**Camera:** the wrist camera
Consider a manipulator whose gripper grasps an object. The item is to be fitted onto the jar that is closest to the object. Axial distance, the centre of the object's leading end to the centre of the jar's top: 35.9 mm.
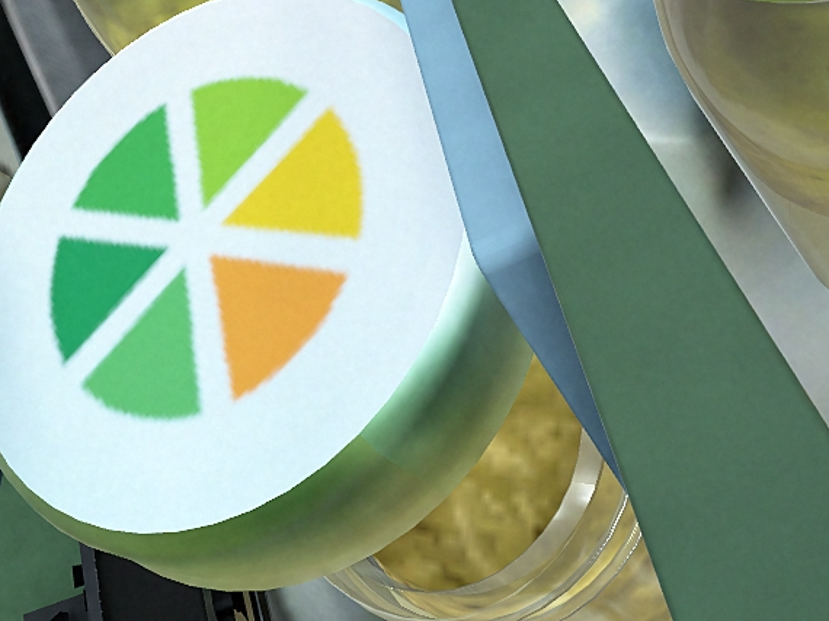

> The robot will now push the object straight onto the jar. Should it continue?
No. Tilt the object's tail end 7 degrees down in the image, pivoting on its leading end. Move the object 6 mm down in the image. Then push it straight on.
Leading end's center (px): (270, 291)
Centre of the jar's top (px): (419, 417)
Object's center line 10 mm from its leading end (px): (211, 248)
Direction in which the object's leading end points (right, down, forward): [0.50, 0.43, 0.75]
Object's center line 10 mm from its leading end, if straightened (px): (202, 260)
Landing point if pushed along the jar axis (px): (446, 373)
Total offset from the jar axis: 6 mm
